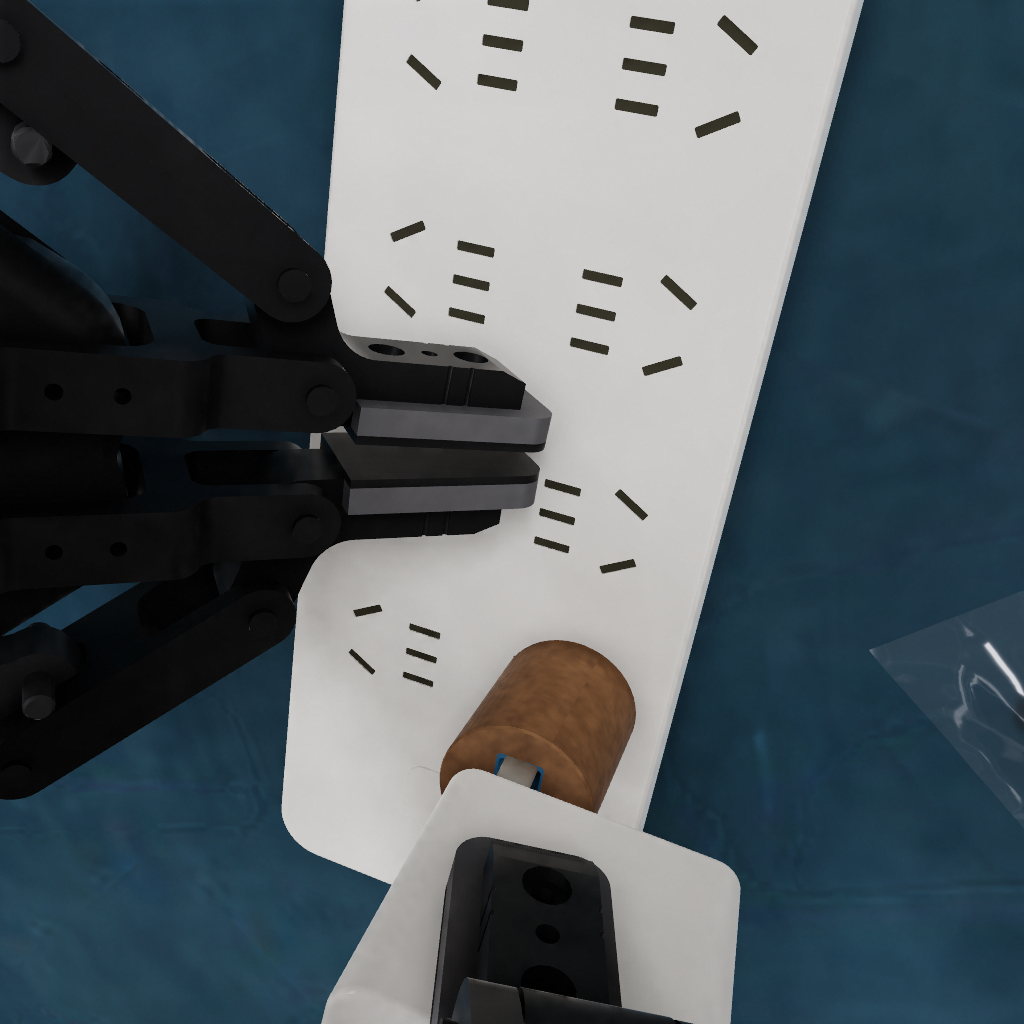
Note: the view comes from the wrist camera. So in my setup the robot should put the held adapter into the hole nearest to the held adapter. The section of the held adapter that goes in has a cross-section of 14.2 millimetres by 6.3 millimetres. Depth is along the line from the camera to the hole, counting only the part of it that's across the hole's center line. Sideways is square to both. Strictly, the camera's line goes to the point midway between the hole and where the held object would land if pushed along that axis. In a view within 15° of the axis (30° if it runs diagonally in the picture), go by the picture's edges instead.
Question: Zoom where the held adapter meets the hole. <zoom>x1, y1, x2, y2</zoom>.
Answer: <zoom>390, 660, 600, 870</zoom>
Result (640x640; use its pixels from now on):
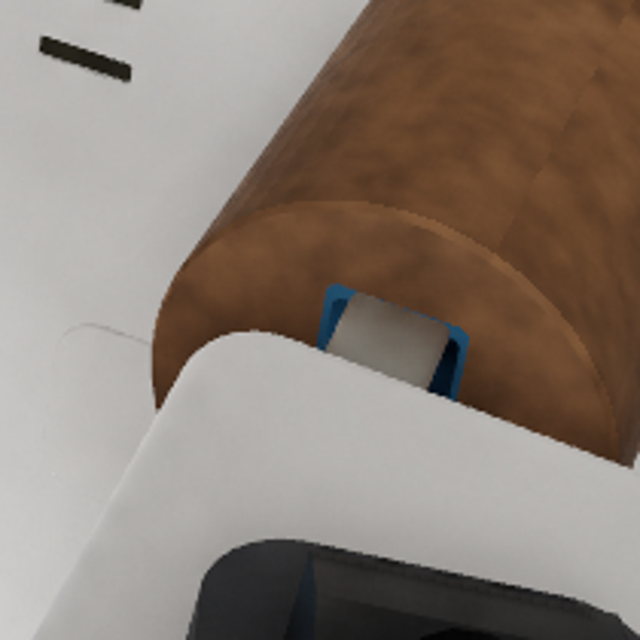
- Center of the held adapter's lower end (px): (375, 398)
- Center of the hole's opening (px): (376, 422)
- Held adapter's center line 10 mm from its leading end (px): (331, 496)
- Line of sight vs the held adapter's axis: 37°
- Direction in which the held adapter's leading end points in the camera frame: [0.26, -0.31, 0.91]
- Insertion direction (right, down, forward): [0.33, -0.34, 0.88]
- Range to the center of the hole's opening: 19.9 cm
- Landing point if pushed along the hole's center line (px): (392, 368)
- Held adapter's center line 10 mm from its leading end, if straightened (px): (318, 499)

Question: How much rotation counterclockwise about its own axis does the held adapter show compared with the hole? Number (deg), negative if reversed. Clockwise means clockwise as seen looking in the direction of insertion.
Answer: -4

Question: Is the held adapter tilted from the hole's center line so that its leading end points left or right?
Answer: Left

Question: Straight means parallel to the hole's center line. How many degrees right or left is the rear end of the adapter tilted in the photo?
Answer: 3° right.

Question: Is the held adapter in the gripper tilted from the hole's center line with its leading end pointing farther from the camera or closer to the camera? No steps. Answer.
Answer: Farther

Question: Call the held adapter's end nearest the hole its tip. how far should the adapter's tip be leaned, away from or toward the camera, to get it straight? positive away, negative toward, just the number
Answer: -4°

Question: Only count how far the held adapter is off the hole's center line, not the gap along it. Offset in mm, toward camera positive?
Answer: 4 mm
